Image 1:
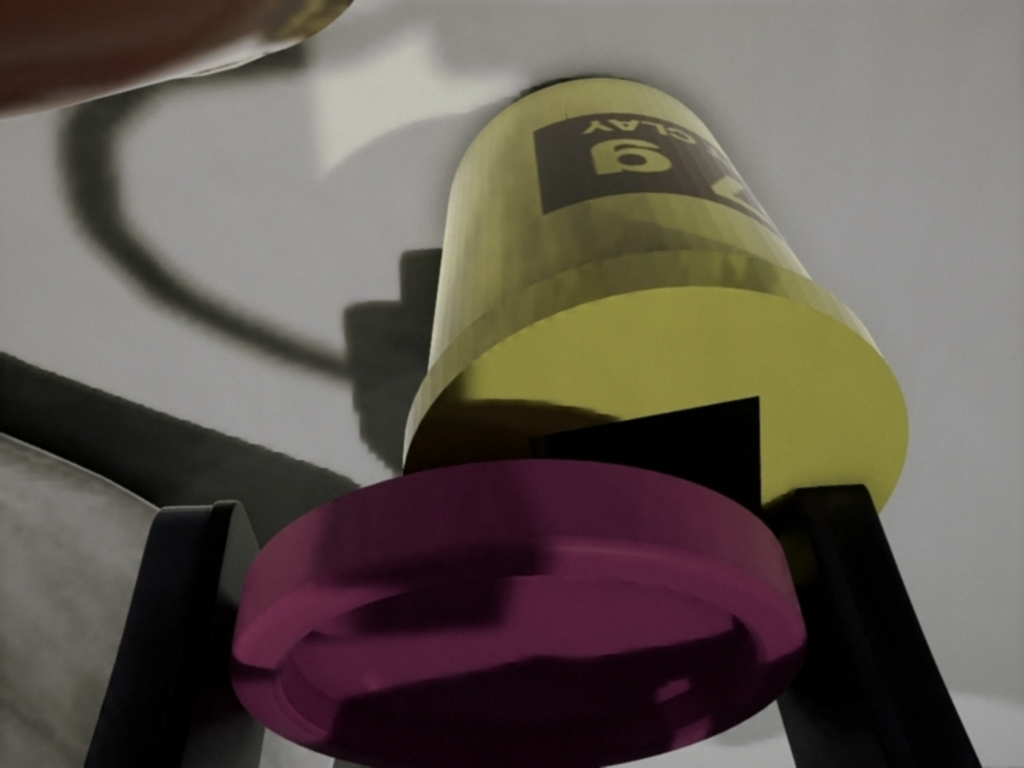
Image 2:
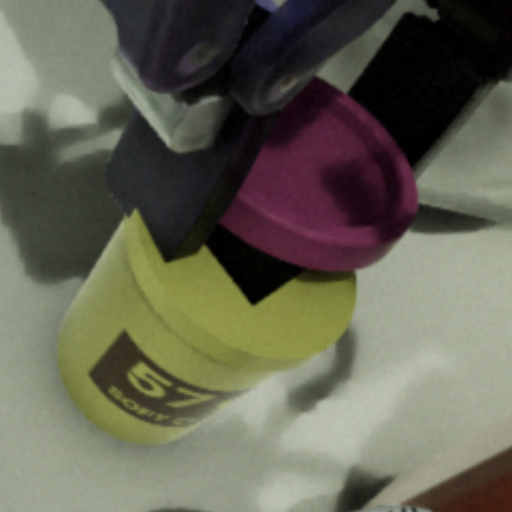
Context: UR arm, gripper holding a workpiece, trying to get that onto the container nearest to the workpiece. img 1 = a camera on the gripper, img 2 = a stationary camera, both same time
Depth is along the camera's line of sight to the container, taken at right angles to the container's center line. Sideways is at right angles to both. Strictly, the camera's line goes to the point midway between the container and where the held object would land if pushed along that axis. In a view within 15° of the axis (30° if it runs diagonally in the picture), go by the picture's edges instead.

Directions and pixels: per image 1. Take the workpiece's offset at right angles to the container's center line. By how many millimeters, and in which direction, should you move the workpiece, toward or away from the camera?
9 mm toward the camera
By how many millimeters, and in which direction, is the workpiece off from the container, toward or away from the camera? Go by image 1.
9 mm away from the camera
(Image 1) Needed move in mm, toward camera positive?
9 mm
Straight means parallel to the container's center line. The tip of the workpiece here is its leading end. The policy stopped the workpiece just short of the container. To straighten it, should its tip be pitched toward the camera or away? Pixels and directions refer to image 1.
Its tip should be pitched away from the camera.
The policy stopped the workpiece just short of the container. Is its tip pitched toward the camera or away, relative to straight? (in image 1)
Its tip is pitched toward the camera.
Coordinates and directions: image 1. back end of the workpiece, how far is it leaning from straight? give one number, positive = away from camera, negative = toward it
+8°
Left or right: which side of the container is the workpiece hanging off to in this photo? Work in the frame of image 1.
left
